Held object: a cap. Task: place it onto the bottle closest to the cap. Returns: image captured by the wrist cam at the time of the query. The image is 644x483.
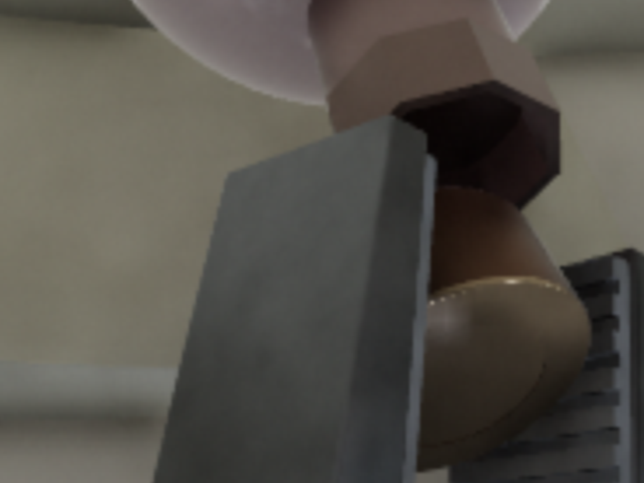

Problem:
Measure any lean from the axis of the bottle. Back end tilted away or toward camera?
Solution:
toward

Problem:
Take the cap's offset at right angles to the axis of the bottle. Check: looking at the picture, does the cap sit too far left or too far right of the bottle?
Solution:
Too far left

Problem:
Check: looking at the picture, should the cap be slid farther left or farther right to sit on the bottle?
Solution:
Farther right

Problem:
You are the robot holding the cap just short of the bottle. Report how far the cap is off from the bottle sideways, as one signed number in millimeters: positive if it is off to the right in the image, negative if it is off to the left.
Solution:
-9 mm

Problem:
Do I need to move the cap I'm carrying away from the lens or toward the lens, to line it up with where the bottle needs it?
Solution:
I need to move it toward the lens.

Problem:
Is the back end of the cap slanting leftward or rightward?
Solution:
It slants rightward.

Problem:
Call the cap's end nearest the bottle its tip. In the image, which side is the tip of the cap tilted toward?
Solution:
Left

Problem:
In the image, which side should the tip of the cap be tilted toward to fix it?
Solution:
Right
